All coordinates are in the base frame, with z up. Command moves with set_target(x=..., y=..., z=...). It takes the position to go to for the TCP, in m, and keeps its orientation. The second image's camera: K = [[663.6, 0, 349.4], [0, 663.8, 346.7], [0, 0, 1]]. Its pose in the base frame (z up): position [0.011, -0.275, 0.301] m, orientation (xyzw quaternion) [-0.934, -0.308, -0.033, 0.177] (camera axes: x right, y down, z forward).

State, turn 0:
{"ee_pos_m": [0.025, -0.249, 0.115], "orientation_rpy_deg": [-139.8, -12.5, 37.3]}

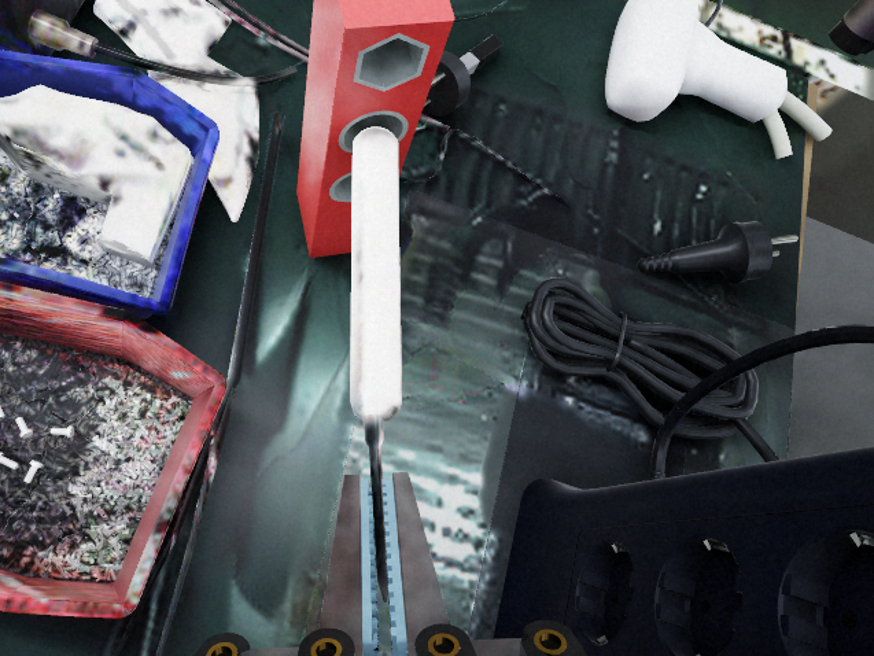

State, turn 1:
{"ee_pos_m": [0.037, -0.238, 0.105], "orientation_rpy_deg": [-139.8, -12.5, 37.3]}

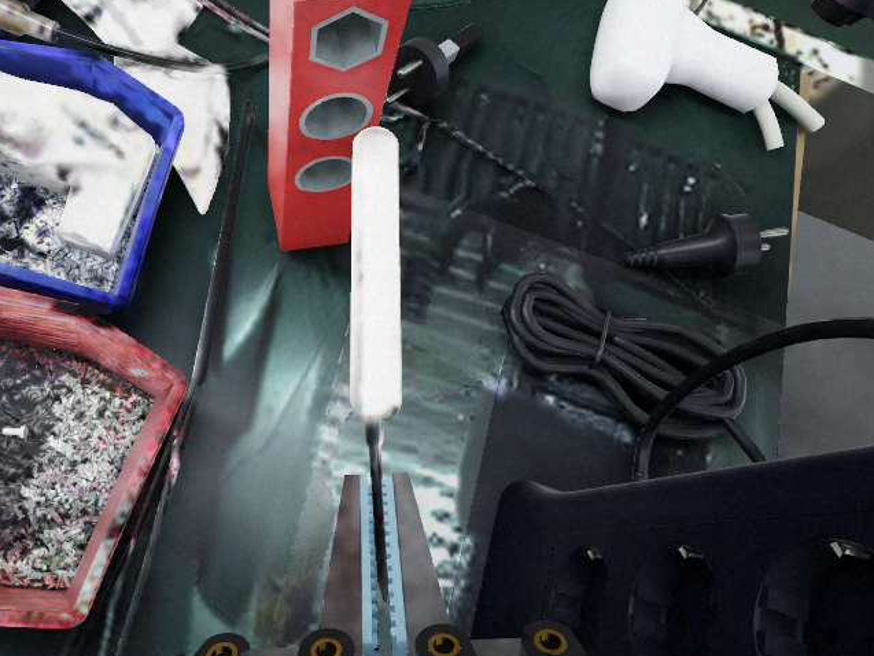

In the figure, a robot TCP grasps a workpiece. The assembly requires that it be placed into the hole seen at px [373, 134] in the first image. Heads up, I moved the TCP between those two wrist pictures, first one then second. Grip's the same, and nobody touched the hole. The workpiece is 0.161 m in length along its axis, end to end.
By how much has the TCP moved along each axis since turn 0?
[0.012, 0.011, -0.010]
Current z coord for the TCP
0.105 m
